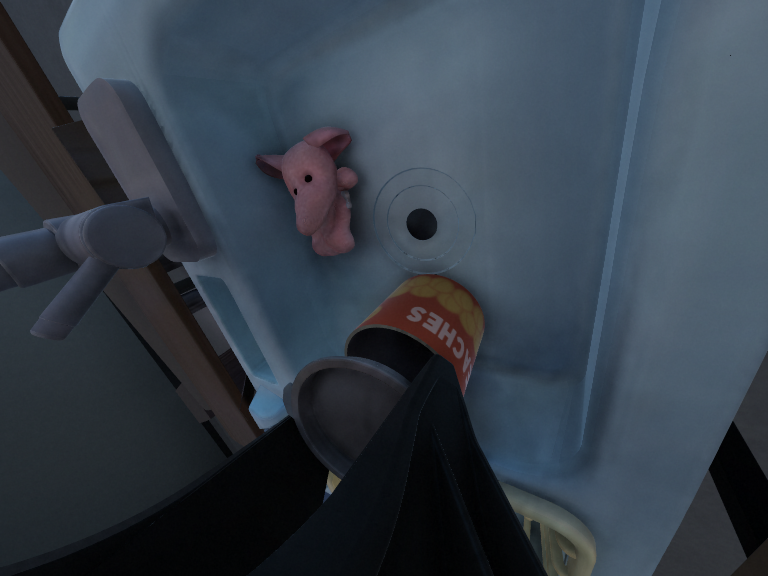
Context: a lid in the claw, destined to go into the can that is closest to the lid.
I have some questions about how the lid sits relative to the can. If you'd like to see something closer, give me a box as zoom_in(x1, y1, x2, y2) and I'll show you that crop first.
zoom_in(260, 250, 520, 510)
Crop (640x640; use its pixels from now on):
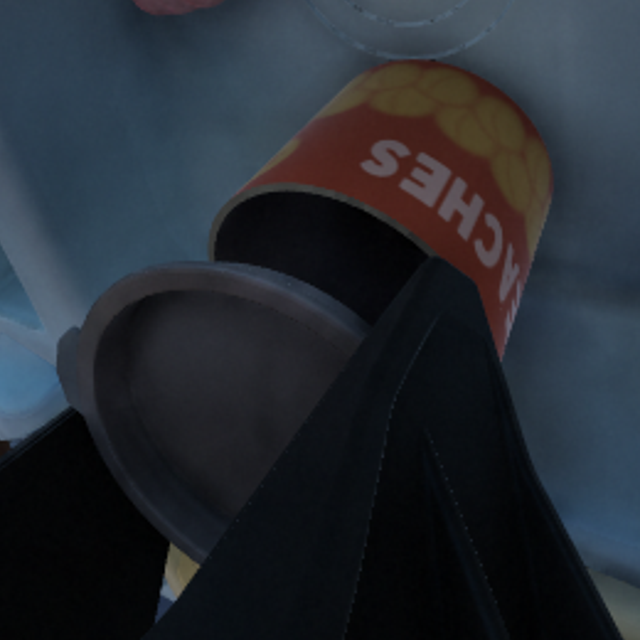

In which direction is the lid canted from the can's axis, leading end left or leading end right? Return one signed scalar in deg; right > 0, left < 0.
-1

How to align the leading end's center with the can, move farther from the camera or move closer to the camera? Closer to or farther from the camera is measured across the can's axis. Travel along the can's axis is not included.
farther

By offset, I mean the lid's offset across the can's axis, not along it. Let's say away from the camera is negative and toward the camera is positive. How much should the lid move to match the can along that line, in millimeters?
-3.0 mm
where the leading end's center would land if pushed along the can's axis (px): x=338, y=303
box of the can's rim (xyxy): [214, 191, 485, 422]
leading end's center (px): x=269, y=414
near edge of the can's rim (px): x=392, y=226
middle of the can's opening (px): x=337, y=314
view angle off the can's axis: 55 degrees

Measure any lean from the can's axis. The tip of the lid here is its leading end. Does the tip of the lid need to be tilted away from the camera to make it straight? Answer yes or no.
no

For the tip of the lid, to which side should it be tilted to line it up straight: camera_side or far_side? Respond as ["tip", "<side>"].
["tip", "camera_side"]
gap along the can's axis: 25.8 mm
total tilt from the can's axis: 12 degrees
